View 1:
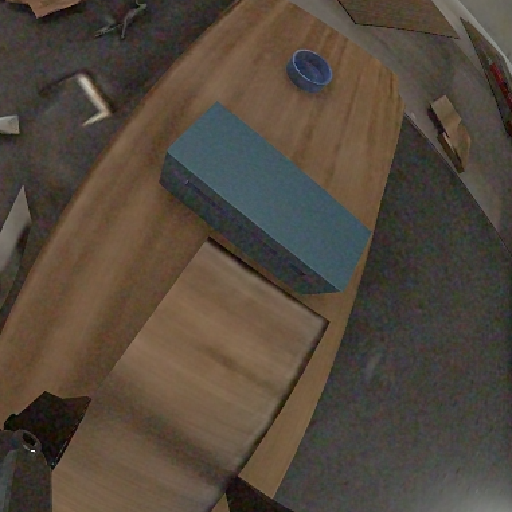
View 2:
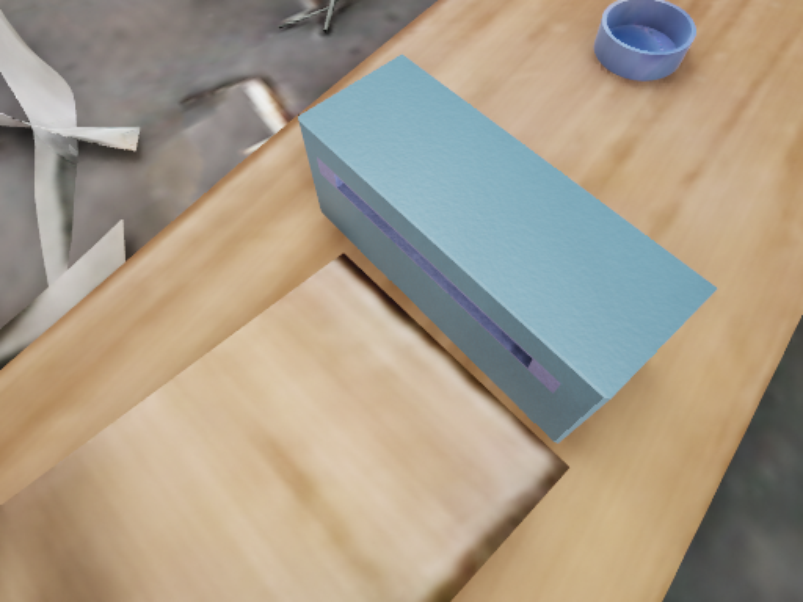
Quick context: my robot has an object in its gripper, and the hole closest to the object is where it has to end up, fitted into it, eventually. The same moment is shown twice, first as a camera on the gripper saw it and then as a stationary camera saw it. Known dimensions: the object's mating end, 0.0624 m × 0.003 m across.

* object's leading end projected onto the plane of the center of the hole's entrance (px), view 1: [287, 257]
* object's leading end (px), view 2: [443, 349]
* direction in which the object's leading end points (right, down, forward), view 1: [0.52, -0.71, 0.48]
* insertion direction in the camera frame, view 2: [0.75, -0.59, 0.30]
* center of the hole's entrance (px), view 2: [423, 263]
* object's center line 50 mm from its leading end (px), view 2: [230, 536]
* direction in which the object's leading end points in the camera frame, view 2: [0.74, -0.60, 0.32]

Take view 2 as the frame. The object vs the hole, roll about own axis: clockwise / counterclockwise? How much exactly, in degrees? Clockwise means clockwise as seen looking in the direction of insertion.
counterclockwise, 3°

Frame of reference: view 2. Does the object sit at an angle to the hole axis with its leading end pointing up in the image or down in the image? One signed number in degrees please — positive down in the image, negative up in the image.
-1
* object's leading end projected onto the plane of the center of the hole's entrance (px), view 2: [488, 311]

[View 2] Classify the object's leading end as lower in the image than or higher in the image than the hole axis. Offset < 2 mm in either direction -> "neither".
lower

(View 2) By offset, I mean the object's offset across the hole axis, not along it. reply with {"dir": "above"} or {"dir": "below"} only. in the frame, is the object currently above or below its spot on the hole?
{"dir": "below"}
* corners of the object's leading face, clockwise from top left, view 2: [343, 252], [571, 466], [566, 470], [345, 260]
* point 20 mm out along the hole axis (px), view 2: [354, 316]
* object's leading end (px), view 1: [271, 282]
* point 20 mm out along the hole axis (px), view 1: [219, 269]
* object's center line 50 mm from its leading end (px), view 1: [202, 388]

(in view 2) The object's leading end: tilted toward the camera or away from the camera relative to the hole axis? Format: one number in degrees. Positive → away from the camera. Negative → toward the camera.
+1

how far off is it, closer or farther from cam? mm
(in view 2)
closer, 10.9 mm

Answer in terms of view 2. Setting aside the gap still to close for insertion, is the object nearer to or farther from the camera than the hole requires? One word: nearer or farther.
nearer
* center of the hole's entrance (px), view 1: [246, 231]
